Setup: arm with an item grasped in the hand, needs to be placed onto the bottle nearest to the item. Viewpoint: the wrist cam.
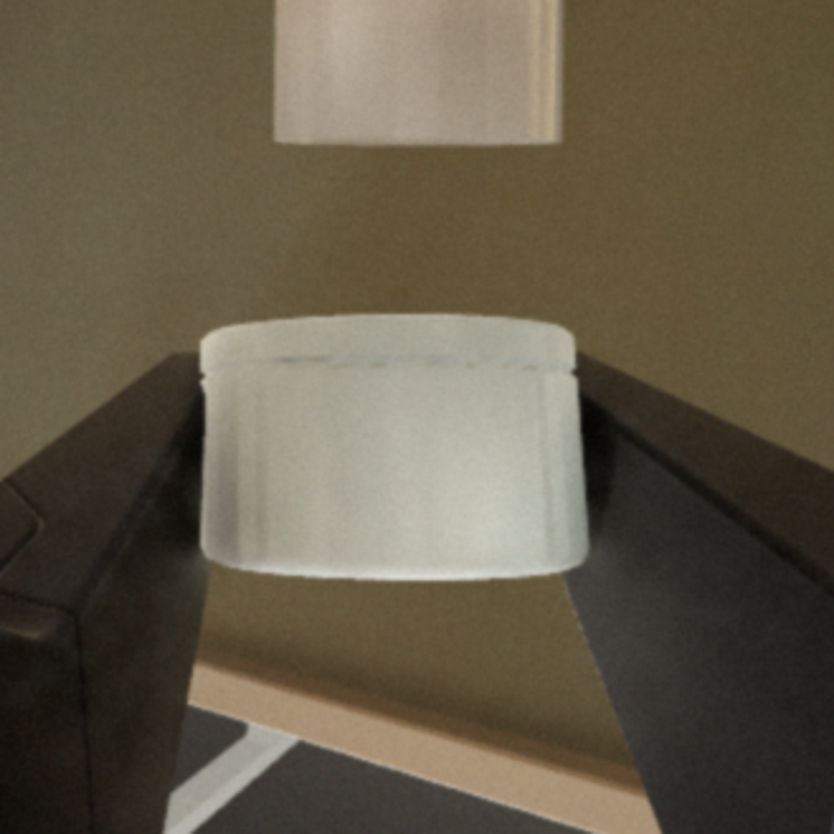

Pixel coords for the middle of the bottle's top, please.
(414,142)
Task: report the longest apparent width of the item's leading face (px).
372 px
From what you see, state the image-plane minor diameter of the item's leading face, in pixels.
39 px
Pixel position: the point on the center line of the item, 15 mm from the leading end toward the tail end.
(388,512)
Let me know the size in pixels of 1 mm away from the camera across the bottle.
0.4
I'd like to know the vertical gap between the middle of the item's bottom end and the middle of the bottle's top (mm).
17.3 mm
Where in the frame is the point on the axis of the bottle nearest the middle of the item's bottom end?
(412,338)
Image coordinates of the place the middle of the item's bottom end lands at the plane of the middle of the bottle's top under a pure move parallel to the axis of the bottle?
(385,142)
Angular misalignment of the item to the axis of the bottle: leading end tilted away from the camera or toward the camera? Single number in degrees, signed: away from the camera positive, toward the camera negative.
14.2
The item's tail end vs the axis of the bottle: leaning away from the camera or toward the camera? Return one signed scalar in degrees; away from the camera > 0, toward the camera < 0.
-14.2
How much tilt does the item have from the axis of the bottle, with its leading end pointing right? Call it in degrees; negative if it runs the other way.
-2.8
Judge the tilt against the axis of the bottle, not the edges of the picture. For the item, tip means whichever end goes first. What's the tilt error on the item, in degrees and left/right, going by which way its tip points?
2.8° left
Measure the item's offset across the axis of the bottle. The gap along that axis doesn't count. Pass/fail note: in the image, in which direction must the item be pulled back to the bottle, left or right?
Right
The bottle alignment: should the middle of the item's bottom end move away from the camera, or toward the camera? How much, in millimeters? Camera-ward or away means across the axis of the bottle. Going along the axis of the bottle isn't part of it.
Unclear from this view: probably between 12.0 mm toward and 14.0 mm away. A closer look or another angle would help.
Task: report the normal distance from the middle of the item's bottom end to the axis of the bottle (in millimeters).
2.6 mm
